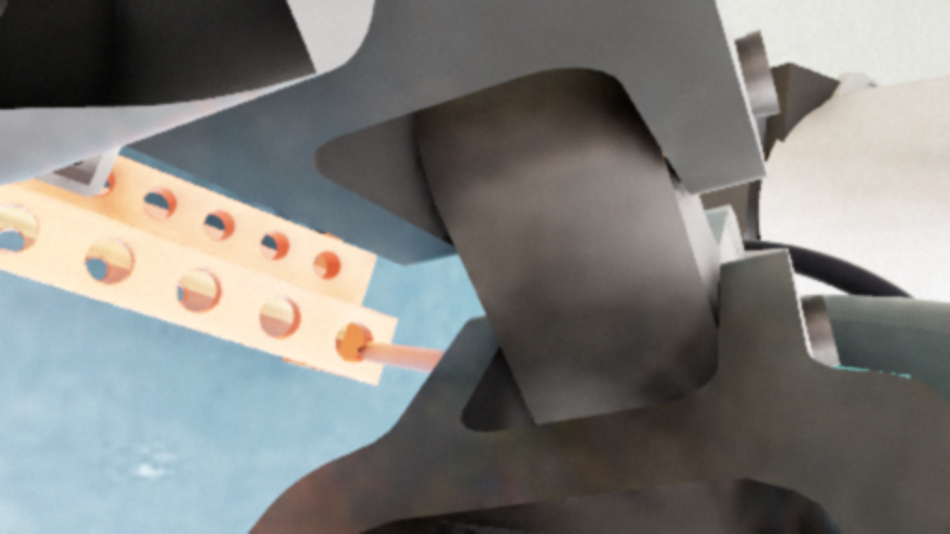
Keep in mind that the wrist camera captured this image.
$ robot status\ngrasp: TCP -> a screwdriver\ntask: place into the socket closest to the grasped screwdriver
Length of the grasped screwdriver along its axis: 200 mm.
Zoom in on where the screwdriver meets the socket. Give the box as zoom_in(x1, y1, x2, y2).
zoom_in(230, 280, 420, 470)
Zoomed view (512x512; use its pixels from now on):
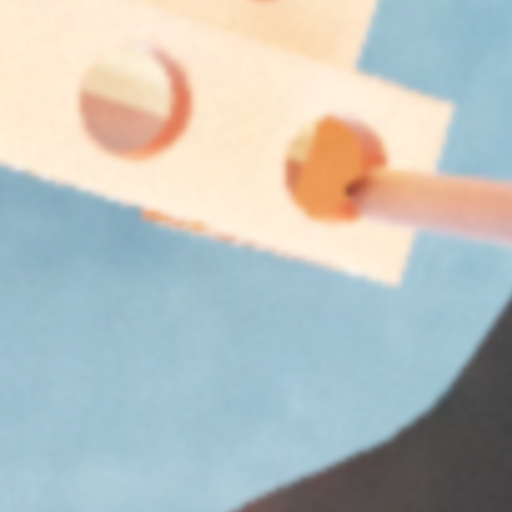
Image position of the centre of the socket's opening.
[337, 168]
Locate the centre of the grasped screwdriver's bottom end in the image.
[354, 191]
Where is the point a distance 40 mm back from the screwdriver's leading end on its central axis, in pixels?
[486, 211]
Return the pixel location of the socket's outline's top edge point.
[346, 115]
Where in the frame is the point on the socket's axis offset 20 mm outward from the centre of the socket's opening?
[402, 177]
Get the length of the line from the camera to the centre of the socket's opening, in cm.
26.6 cm
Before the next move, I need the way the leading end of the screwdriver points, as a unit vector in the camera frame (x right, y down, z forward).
[-0.43, 0.04, 0.90]
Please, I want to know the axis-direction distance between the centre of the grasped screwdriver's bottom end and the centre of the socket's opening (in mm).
16 mm
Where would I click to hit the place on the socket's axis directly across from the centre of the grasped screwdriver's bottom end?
[390, 176]
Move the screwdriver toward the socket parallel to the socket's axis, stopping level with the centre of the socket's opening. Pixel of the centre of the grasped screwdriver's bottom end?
[303, 182]
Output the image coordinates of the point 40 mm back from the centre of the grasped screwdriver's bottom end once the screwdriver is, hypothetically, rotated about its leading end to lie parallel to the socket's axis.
[510, 217]
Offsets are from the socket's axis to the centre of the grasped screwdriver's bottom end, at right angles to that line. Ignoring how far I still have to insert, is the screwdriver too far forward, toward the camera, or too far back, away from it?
It's too far forward.
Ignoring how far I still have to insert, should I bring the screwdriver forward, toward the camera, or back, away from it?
I should bring it back.
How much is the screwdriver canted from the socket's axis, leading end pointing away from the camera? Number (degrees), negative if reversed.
4
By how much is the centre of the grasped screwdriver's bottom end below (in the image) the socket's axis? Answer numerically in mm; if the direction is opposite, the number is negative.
2
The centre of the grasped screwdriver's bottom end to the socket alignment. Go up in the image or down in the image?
up
